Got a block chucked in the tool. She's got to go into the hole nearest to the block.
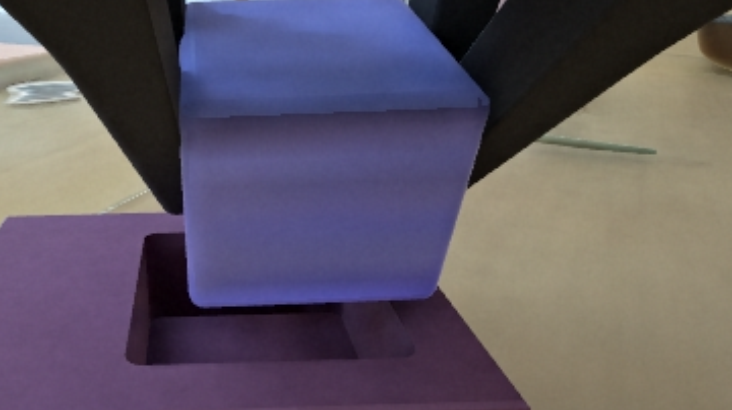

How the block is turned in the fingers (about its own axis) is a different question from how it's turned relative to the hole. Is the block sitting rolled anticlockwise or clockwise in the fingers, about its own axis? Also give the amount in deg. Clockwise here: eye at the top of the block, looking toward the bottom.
anticlockwise, 1°
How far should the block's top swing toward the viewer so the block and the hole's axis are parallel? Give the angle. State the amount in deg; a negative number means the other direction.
-15
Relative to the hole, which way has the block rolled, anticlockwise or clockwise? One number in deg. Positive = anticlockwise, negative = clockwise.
0
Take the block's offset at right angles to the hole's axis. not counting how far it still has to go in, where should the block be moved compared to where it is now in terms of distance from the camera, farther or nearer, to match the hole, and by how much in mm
nearer, 5 mm
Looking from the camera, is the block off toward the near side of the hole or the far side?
Far side
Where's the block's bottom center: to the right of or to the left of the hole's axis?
right
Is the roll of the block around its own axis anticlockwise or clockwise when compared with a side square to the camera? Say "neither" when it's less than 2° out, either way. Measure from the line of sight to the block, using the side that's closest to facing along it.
anticlockwise
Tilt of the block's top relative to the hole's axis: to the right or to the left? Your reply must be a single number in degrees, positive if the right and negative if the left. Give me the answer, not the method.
1
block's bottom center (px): (294, 227)
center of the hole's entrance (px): (256, 283)
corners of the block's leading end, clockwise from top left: (188, 169), (372, 162), (437, 304), (190, 314)
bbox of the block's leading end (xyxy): [188, 162, 437, 314]
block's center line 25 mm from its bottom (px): (309, 49)
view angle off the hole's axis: 60°
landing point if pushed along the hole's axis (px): (292, 267)
